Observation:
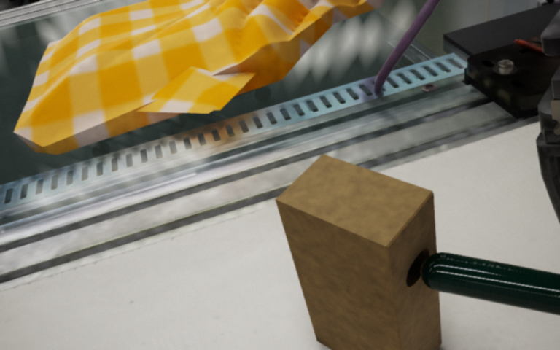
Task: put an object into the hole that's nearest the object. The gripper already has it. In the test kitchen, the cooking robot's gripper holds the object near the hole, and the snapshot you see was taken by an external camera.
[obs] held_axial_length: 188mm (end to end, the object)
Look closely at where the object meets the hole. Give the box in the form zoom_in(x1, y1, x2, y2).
zoom_in(310, 100, 560, 350)
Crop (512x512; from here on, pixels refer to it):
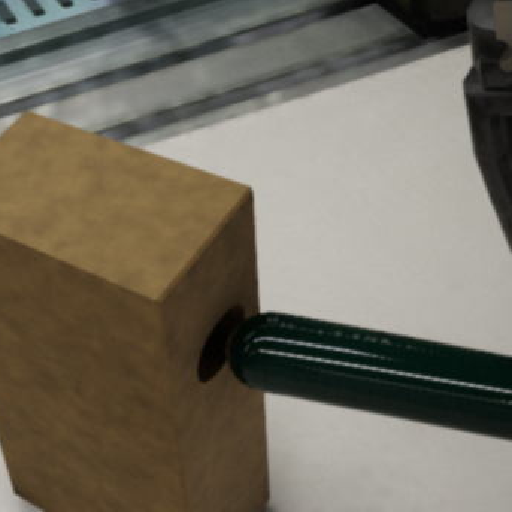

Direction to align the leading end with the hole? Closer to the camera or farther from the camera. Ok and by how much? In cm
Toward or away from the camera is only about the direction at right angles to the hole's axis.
0.0 cm

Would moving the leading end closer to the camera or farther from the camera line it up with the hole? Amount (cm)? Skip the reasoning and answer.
0.0 cm

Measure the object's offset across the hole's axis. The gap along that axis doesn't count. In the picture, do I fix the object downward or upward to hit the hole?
Fix it downward in the picture.
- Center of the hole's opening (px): (221, 343)
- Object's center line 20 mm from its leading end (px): (350, 367)
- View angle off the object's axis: 67°
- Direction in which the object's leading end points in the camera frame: [-0.78, -0.08, 0.63]
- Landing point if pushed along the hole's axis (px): (223, 340)
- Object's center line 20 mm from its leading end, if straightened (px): (345, 393)
